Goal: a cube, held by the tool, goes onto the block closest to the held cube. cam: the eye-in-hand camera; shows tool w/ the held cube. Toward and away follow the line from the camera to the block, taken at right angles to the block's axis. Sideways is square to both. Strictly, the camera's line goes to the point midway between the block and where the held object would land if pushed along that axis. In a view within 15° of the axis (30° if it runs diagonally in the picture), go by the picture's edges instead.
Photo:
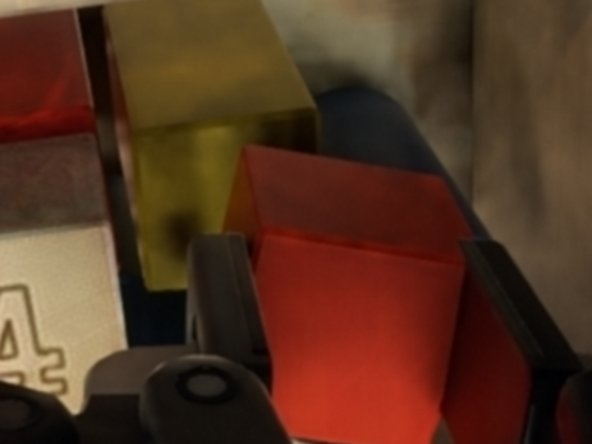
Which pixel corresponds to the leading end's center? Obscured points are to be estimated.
[318, 250]
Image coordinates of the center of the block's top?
[231, 205]
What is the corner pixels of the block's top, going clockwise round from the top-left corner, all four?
[128, 131], [322, 107], [327, 274], [146, 298]
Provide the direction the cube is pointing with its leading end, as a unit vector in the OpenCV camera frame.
[-0.02, -0.46, 0.89]
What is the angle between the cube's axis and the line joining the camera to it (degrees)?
28°
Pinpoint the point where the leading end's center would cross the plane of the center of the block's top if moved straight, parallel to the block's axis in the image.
[298, 203]
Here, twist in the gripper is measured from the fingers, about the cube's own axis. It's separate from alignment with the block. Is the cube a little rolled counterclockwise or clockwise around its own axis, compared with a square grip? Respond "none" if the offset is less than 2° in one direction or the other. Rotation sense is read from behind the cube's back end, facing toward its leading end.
clockwise
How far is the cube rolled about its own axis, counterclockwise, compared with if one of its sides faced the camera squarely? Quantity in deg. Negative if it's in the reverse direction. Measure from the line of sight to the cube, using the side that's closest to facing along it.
-28
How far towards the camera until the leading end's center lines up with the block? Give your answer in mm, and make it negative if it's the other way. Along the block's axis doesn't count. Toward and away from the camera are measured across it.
3.7
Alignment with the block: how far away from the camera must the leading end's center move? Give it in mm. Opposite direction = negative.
-3.7
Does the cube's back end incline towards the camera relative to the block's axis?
yes
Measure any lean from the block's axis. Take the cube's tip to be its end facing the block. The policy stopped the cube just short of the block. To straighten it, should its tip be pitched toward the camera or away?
Its tip should be pitched toward the camera.
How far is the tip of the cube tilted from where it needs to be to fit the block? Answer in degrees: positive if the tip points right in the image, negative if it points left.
+4°
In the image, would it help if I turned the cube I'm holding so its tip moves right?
No
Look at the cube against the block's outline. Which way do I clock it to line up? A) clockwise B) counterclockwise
B
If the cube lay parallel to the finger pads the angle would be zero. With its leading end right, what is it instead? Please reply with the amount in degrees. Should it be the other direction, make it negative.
0
